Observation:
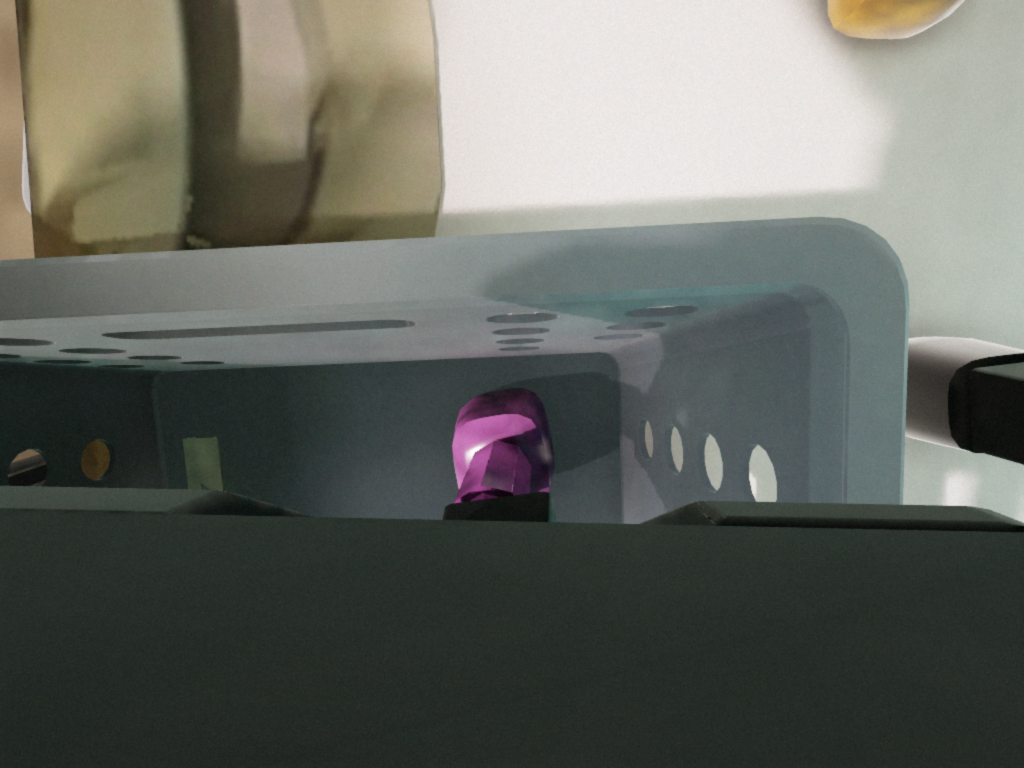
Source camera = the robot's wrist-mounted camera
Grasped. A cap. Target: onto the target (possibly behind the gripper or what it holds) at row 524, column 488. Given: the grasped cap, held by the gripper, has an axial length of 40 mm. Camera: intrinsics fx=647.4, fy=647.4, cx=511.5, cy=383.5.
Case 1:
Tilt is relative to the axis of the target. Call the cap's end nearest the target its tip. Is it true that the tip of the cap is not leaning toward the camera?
No

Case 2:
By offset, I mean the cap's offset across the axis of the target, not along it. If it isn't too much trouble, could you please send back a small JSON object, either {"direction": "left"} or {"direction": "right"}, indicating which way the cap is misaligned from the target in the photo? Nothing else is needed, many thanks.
{"direction": "right"}

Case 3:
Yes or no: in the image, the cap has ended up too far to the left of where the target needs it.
No

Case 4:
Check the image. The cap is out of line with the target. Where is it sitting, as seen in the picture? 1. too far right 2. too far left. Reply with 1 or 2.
1

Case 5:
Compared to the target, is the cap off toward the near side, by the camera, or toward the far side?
Toward the far side, 2.2 mm.
